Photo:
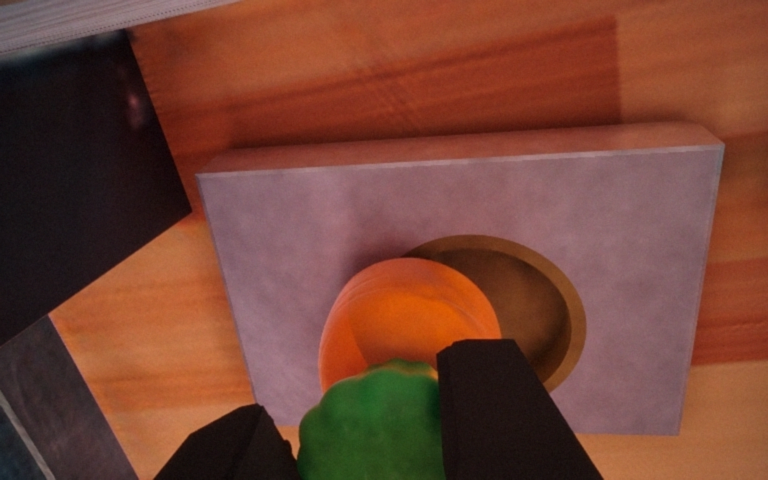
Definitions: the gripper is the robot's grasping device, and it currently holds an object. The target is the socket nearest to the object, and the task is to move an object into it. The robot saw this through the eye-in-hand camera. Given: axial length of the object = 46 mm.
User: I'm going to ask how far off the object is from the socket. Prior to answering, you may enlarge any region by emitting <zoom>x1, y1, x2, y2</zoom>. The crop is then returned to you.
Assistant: <zoom>140, 20, 600, 480</zoom>
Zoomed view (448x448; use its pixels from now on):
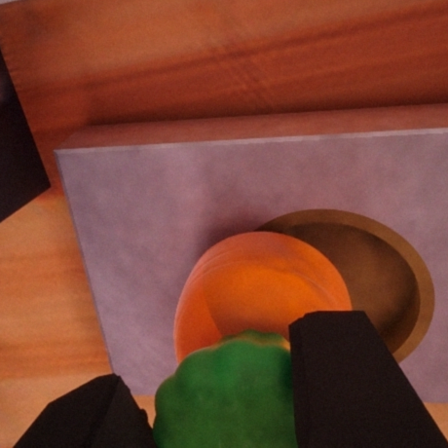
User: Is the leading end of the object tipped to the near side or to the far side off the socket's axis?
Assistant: far side
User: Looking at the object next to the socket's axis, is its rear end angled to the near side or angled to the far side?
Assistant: near side
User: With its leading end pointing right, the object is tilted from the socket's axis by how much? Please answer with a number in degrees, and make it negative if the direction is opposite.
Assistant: -1
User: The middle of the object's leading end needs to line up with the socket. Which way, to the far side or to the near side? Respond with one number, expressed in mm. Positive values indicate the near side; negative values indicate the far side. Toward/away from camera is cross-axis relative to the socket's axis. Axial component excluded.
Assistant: -0.9
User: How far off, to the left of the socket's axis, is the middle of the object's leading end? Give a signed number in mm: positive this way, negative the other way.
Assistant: 13.1
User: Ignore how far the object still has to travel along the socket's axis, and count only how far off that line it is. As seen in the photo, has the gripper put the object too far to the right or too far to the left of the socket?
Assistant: It has put it too far to the left.
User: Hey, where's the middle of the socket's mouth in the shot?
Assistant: (324, 303)
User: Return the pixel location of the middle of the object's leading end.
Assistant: (265, 309)
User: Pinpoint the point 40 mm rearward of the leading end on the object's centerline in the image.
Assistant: (246, 429)
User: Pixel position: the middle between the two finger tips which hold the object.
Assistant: (241, 395)
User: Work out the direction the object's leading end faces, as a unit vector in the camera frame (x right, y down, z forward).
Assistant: [0.12, -0.31, 0.94]
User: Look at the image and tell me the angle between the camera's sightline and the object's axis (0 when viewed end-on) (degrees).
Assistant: 28 degrees
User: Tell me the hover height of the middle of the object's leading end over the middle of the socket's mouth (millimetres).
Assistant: 5.7 mm
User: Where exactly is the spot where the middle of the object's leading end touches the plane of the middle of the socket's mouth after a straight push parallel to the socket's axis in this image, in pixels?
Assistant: (267, 294)
